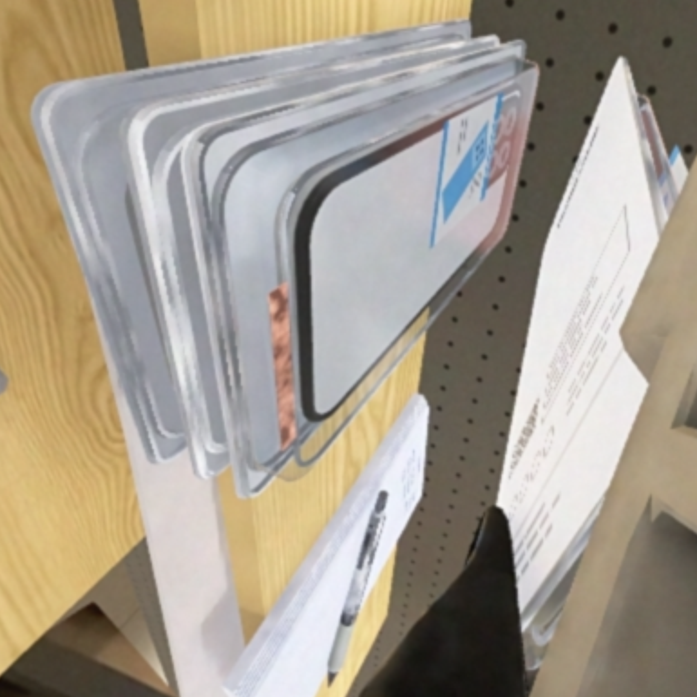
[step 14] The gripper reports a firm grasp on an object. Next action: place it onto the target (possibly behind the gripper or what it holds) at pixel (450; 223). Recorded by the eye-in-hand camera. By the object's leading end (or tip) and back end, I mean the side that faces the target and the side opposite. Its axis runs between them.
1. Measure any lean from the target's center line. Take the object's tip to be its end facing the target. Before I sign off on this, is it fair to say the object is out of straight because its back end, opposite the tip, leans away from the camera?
Yes
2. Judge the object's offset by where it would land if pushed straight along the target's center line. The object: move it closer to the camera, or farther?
Farther
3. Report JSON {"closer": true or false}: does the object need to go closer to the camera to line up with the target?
{"closer": false}
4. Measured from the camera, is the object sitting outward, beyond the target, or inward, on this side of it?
Inward
